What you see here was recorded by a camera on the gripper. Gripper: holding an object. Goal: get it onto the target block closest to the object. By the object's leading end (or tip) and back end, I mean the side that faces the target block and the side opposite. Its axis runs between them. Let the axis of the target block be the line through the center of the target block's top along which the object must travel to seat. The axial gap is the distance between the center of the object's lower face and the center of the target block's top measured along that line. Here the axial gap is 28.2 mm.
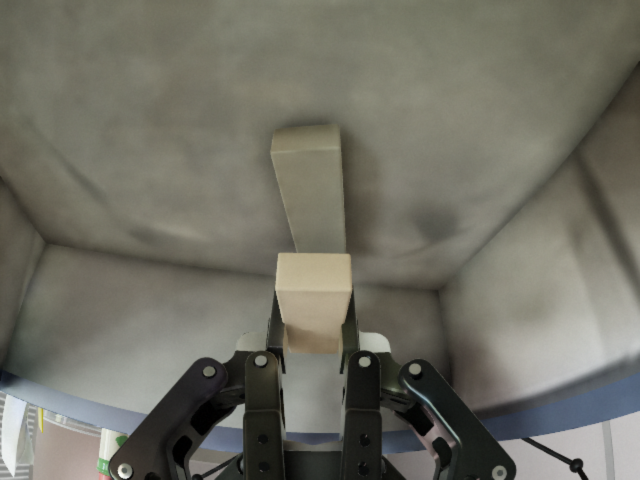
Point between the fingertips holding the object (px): [313, 295]
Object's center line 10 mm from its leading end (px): [313, 320]
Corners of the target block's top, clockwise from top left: [268, 151], [341, 146], [347, 260], [298, 262]
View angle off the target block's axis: 51°
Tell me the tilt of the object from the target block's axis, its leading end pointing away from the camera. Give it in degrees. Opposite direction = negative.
1
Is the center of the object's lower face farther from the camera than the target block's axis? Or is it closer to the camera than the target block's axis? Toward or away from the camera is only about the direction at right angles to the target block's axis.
Farther
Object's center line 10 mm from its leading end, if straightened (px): [313, 320]
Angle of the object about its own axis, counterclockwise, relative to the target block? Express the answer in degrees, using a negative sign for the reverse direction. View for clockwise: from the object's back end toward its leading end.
-6
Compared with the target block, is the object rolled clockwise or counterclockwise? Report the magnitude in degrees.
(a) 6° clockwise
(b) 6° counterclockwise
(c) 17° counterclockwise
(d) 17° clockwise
a
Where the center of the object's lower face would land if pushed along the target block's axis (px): [314, 245]
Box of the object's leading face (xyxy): [278, 251, 350, 328]
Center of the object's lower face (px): [313, 299]
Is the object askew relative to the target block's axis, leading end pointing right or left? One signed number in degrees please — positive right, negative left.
0
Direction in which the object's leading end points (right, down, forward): [0.01, -0.81, 0.58]
